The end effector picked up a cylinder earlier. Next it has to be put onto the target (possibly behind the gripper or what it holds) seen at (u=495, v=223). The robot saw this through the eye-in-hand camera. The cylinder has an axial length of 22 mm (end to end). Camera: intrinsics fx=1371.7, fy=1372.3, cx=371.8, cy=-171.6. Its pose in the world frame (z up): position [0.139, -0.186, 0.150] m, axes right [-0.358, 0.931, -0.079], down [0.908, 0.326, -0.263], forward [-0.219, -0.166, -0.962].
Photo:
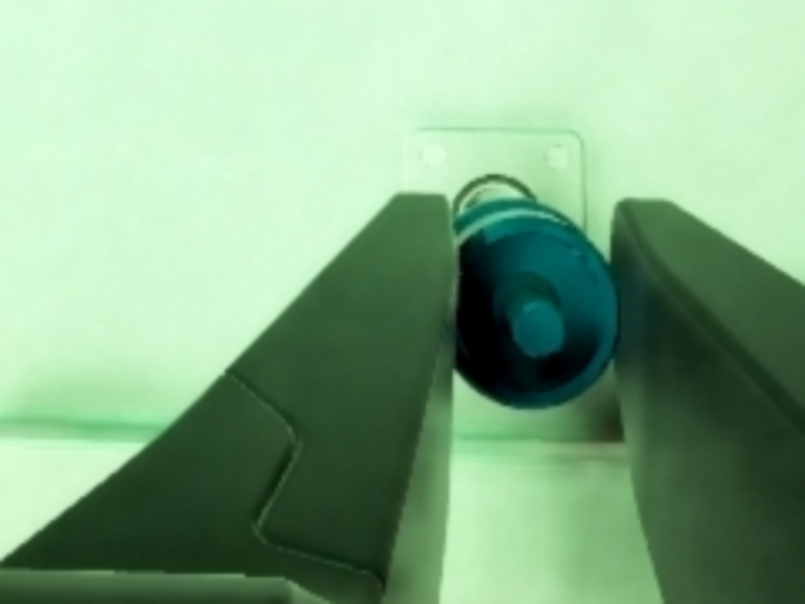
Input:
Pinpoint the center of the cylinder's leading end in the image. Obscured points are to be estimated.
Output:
(511, 286)

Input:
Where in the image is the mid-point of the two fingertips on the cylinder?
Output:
(509, 262)

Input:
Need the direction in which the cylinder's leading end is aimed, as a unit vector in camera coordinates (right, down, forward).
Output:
[0.01, 0.20, 0.98]

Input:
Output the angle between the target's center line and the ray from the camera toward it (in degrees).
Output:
0.8 deg

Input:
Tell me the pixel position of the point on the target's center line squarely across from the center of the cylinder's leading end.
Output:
(496, 224)

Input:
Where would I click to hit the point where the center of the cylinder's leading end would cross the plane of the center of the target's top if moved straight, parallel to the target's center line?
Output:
(510, 282)

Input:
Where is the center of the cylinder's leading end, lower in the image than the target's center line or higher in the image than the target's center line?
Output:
Lower

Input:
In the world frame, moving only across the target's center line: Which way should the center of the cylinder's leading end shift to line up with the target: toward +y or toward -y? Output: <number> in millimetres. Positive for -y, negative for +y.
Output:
3

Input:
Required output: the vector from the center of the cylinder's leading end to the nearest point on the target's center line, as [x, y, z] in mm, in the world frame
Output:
[-4.2, -2.9, 0.0]

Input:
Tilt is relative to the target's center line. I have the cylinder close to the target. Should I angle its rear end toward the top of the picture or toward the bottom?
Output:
Top

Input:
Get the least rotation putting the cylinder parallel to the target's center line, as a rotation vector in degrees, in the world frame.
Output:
[5, -2, 0]
